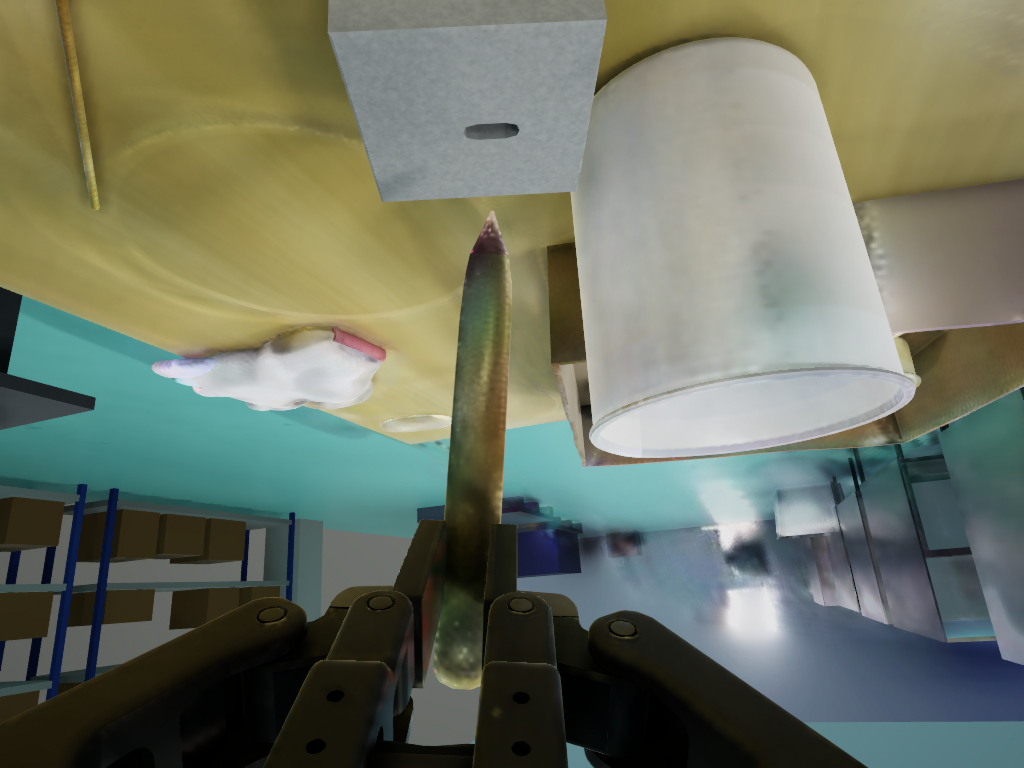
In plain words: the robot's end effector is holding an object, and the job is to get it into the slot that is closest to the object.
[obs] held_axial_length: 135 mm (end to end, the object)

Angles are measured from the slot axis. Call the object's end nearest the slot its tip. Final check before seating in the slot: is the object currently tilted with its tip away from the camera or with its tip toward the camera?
It is tilted with its tip 3° toward the camera.
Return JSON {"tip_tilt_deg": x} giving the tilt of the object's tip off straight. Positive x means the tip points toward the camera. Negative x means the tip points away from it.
{"tip_tilt_deg": 3}
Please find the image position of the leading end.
(492, 210)
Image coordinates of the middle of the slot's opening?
(491, 131)
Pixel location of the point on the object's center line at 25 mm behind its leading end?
(487, 285)
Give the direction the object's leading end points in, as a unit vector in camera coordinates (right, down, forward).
[0.05, -0.96, 0.26]
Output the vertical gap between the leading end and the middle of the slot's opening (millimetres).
29.7
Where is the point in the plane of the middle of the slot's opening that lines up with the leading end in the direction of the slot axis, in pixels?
(486, 131)
